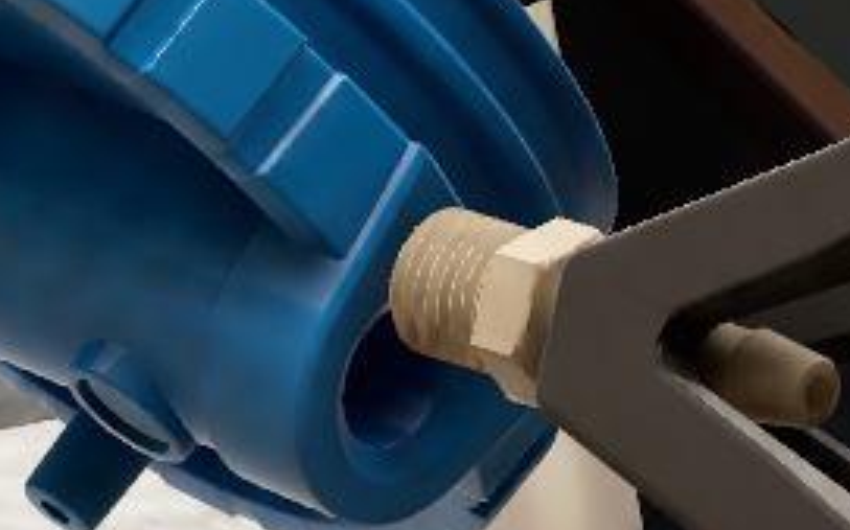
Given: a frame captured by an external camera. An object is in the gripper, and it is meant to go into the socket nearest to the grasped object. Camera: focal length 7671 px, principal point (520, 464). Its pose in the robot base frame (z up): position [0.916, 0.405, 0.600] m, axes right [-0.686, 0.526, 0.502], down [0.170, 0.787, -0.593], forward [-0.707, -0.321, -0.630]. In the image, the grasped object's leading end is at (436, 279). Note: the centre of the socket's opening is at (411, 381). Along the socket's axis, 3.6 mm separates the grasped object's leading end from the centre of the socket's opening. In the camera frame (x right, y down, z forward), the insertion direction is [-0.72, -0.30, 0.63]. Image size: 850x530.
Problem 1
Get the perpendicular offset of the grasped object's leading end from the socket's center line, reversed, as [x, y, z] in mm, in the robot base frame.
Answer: [-2.1, 6.5, -9.1]

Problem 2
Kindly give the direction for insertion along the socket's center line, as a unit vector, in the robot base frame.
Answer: [0.00, -0.81, -0.58]

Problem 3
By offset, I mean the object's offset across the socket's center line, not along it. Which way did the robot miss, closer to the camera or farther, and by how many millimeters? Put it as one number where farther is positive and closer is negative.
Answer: -6.5 mm

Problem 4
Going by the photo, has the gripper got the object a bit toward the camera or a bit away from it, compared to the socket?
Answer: A bit toward the camera, 6.5 mm.

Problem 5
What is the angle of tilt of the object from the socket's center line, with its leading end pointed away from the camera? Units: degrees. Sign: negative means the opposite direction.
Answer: 0.0

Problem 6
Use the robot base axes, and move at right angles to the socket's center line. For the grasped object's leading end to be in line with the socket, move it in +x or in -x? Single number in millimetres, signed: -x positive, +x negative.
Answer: +2.1

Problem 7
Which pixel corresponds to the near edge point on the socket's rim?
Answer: (354, 358)

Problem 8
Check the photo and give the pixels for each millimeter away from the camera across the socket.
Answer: 7.1

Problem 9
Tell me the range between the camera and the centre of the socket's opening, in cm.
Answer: 69.1 cm

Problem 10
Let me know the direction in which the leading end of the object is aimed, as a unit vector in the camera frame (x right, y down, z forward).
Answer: [-0.74, -0.24, 0.63]

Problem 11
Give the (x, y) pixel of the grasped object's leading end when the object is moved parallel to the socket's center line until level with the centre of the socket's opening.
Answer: (407, 268)

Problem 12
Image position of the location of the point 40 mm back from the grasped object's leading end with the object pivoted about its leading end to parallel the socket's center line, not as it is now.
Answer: (768, 411)
